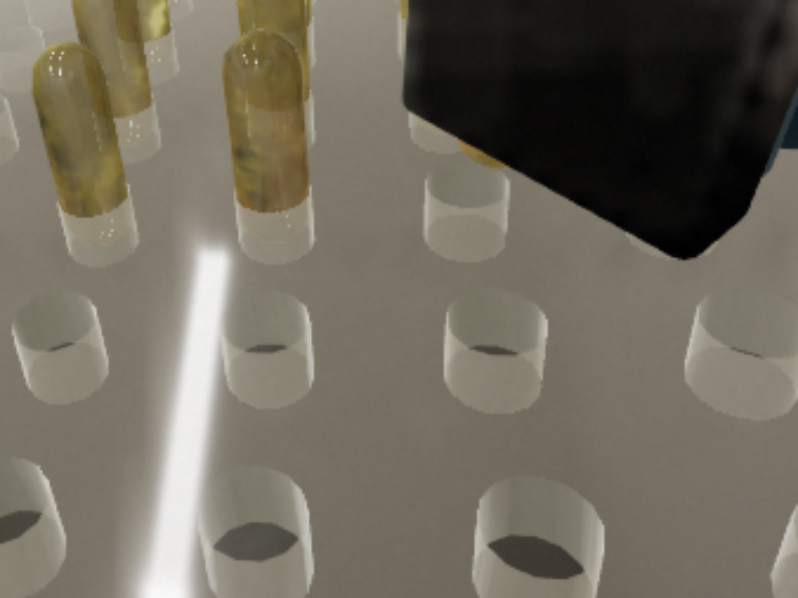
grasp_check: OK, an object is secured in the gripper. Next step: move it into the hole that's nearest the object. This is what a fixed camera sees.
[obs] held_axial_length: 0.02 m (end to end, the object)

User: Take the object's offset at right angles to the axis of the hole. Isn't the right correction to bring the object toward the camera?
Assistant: No
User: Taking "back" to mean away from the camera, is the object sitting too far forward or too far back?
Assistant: too far forward
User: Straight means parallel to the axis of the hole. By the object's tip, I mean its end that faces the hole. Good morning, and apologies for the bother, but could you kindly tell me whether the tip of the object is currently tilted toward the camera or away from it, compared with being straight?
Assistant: Away
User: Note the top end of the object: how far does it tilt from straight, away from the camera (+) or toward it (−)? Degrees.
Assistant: -14°
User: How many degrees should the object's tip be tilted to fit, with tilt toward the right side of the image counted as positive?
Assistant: 19°
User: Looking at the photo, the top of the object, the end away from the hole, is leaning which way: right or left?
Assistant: right
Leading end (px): (482, 153)
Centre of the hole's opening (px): (467, 183)
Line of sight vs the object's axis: 45°
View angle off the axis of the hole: 54°
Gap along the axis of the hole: 3.9 mm
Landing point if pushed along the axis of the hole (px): (480, 194)
